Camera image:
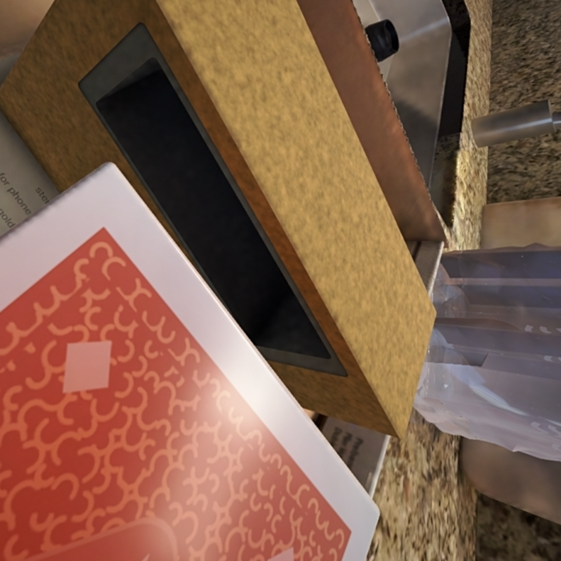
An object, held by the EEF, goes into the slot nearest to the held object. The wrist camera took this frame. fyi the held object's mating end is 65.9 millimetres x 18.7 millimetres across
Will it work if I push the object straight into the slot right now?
Not yet. Tilt the object's back end 4 degrees towards the camera, pivoting on its leading end. Twist it 5 degrees clockwise, as seen from its back end. Move the object 14.1 mm left and 8.1 mm away from the camera. Then guide it straight in.
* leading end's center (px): [226, 350]
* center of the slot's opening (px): [215, 233]
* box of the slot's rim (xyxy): [94, 53, 333, 360]
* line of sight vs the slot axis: 55 degrees
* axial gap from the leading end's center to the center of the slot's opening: 21.4 mm
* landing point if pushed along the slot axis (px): [286, 259]
